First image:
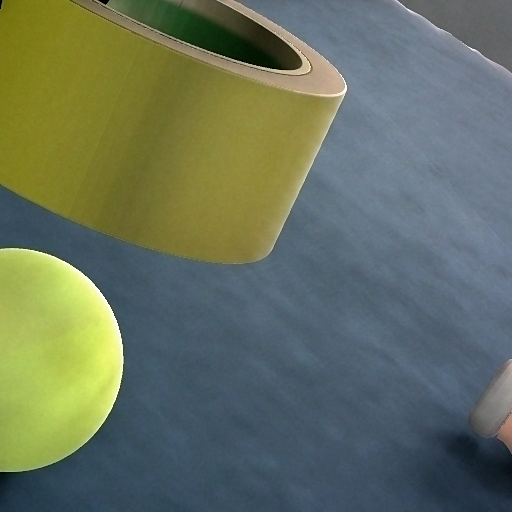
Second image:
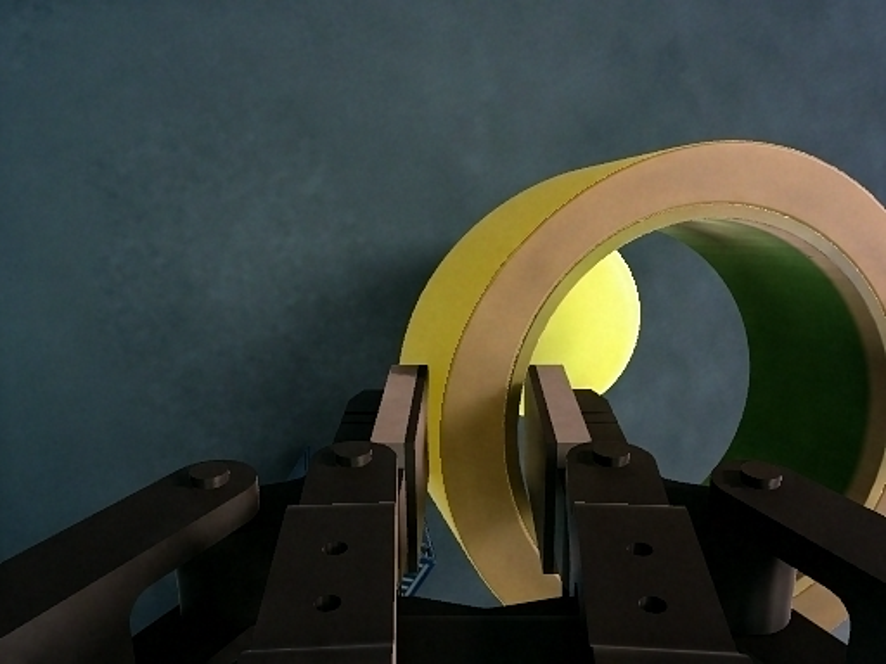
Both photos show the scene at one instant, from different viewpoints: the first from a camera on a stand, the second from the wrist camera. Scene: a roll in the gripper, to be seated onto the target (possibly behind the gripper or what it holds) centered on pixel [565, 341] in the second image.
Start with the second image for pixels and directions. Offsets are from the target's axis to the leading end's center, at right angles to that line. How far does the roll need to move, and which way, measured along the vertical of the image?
0.7 mm toward the bottom
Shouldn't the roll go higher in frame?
No
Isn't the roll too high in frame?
Yes
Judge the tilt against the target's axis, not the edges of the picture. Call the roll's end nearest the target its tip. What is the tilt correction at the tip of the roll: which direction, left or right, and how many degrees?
Right, 3°
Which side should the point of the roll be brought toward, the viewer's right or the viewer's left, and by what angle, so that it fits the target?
The viewer's right, 3°
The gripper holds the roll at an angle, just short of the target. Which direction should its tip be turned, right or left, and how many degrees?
Right, 3 degrees
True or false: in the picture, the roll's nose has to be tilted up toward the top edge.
True
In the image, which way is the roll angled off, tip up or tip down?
Tip down
